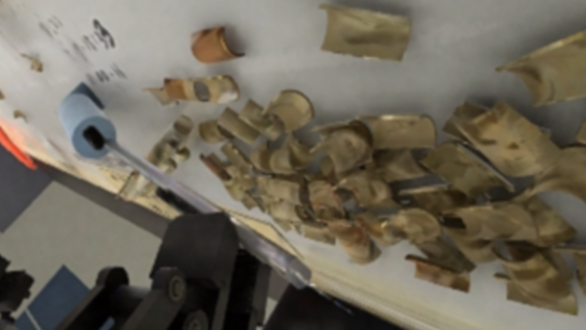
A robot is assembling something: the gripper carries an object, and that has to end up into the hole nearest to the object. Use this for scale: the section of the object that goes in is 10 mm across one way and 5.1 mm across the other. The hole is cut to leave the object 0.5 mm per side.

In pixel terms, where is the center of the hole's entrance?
(94, 138)
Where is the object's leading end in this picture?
(113, 147)
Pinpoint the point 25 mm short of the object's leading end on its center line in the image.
(137, 163)
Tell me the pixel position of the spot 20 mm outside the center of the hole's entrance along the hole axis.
(104, 153)
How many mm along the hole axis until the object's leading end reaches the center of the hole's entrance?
2.7 mm
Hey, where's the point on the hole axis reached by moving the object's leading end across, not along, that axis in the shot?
(96, 140)
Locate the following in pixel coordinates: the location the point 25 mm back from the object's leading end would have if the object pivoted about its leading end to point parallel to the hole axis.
(128, 167)
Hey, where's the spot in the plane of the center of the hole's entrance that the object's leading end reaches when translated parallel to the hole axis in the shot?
(111, 145)
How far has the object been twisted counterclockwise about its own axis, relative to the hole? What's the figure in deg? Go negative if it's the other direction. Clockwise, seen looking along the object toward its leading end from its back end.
+8
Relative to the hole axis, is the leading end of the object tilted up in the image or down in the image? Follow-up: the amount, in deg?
2 degrees down
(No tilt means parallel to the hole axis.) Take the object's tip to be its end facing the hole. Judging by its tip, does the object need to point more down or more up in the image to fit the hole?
up
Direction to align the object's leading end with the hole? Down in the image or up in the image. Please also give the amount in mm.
4.4 mm up
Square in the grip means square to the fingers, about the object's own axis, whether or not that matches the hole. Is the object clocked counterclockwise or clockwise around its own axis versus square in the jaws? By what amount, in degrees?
6 degrees counterclockwise
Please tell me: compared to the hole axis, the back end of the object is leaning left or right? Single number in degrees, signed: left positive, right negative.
-8
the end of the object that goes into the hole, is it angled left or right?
left
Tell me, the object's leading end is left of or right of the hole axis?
right
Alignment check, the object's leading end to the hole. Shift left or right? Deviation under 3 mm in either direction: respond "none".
left
